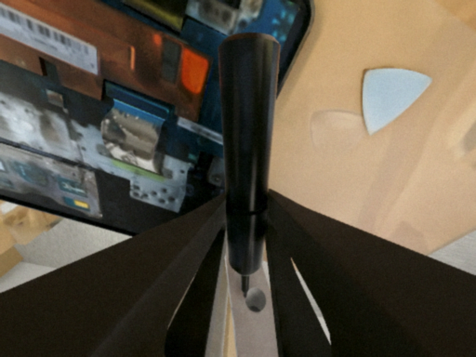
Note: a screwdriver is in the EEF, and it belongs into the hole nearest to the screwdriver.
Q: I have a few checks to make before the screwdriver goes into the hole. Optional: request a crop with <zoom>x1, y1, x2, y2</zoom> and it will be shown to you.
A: <zoom>200, 230, 300, 330</zoom>
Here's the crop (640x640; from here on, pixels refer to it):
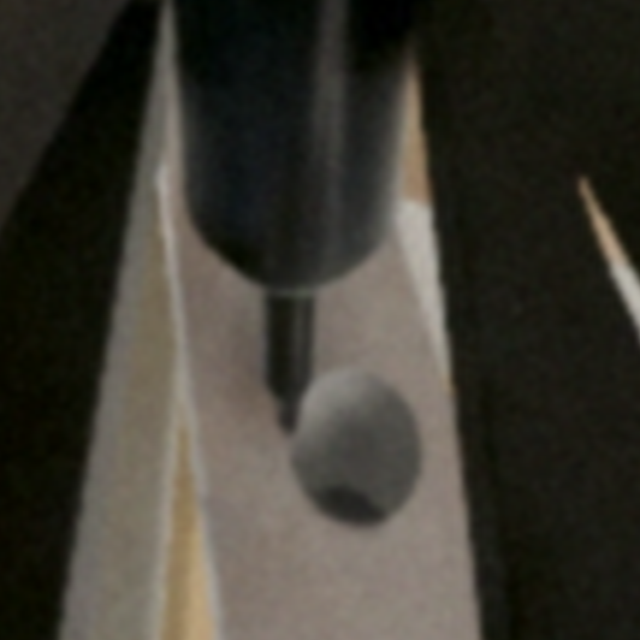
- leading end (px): (287, 432)
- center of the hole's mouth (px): (354, 443)
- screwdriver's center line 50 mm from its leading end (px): (293, 75)
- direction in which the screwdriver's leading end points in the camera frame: [0.01, 0.90, 0.44]
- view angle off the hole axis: 21°
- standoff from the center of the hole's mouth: 2.0 mm
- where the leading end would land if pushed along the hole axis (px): (287, 441)

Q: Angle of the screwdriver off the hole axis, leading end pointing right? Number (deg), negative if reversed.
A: 1

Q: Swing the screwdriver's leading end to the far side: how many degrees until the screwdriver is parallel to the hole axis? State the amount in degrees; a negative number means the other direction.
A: 7

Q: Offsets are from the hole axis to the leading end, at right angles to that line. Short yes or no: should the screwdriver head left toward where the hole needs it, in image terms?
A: No

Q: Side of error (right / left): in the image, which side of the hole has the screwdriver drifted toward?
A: Left
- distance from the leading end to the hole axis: 6.9 mm
